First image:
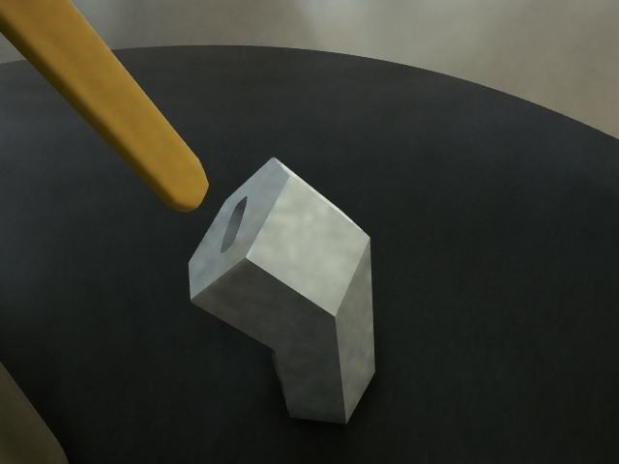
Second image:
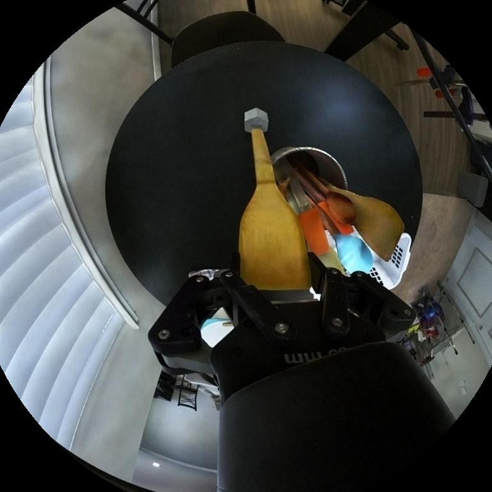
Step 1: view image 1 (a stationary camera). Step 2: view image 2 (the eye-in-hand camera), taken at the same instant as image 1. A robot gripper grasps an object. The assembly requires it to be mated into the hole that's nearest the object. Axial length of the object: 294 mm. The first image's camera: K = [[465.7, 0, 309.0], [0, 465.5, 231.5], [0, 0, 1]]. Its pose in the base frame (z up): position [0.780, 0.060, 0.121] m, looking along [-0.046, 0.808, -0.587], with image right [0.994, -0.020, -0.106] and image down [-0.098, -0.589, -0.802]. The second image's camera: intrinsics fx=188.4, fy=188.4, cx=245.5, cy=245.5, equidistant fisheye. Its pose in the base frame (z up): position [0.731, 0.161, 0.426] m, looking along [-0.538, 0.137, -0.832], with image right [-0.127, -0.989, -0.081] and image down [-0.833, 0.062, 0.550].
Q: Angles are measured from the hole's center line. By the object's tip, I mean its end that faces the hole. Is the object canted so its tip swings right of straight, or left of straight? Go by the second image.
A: Left
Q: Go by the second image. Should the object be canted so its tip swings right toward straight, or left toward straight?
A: Right
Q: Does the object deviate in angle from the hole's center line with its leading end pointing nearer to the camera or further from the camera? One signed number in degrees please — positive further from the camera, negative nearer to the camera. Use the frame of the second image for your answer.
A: 16
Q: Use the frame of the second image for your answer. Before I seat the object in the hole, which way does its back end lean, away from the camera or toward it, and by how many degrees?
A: Toward the camera, by 16 degrees.
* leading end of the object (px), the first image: (197, 197)
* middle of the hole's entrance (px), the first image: (234, 223)
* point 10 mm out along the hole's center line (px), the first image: (205, 203)
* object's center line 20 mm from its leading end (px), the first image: (146, 141)
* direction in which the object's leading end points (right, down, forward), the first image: [0.51, 0.66, 0.54]
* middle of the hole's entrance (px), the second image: (256, 126)
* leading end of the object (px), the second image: (256, 129)
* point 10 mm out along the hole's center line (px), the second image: (256, 129)
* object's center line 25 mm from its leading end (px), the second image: (257, 135)
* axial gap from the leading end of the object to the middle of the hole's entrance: 13 mm
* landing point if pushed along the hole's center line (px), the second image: (256, 125)
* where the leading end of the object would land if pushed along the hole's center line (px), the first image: (234, 222)
